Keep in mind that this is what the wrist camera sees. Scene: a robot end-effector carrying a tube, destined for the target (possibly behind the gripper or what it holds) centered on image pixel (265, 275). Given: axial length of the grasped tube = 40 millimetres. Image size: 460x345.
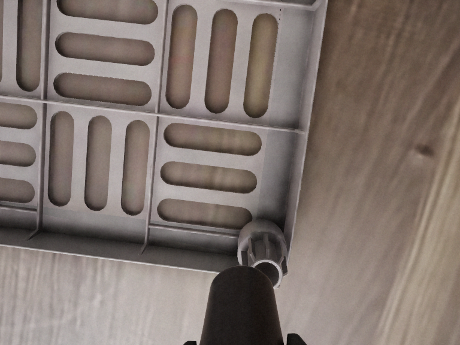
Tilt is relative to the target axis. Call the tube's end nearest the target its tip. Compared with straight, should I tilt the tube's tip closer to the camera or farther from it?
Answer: Farther from the camera.

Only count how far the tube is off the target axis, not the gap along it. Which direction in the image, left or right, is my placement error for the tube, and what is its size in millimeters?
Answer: Left, 9.2 mm

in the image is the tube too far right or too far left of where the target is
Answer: too far left

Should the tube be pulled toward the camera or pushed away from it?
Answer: pushed

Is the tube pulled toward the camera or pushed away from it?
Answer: pulled
